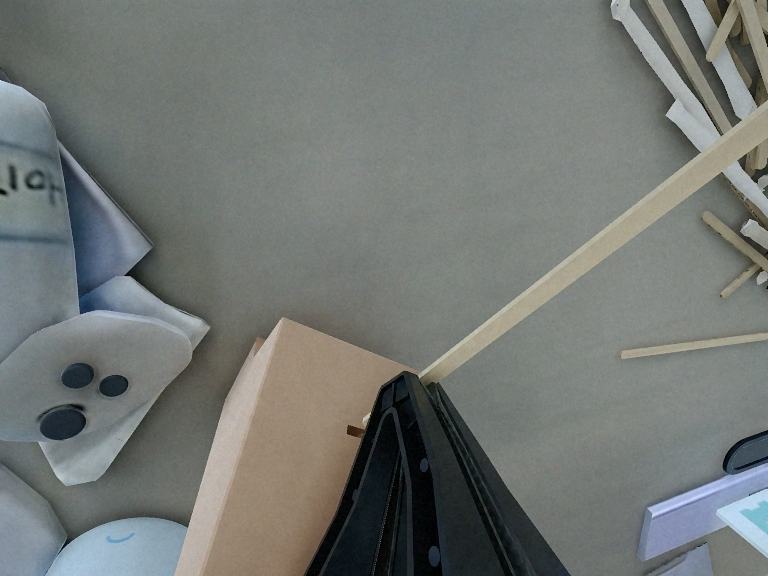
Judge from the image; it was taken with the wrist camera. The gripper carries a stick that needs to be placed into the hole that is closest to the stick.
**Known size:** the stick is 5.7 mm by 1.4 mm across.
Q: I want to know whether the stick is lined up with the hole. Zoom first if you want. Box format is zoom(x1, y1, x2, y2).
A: zoom(310, 390, 410, 490)
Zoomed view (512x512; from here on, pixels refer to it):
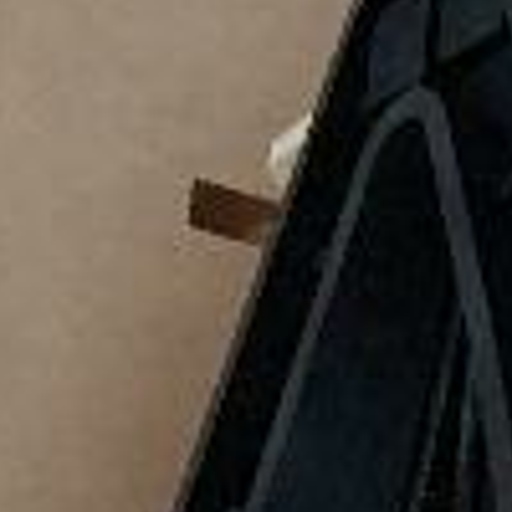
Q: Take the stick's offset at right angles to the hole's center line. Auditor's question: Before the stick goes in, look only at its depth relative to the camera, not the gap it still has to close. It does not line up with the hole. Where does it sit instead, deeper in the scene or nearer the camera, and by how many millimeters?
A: Nearer the camera, 3 mm
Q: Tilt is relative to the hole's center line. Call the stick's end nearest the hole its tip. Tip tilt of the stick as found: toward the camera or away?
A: As found, the tip is tilted 10° toward the camera.
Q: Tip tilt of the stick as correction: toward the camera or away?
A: As correction, the tip should be tilted 10° away from the camera.
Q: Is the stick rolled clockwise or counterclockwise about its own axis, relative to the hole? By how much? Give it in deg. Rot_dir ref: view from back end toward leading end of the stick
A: counterclockwise, 1°
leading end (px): (288, 182)
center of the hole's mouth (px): (238, 216)
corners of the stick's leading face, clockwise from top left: (258, 161), (318, 182), (319, 202), (258, 181)
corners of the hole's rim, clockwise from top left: (193, 177), (288, 206), (284, 254), (187, 226)
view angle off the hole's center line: 34°
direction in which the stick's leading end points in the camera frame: [-0.61, 0.63, 0.47]
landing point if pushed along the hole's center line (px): (205, 234)
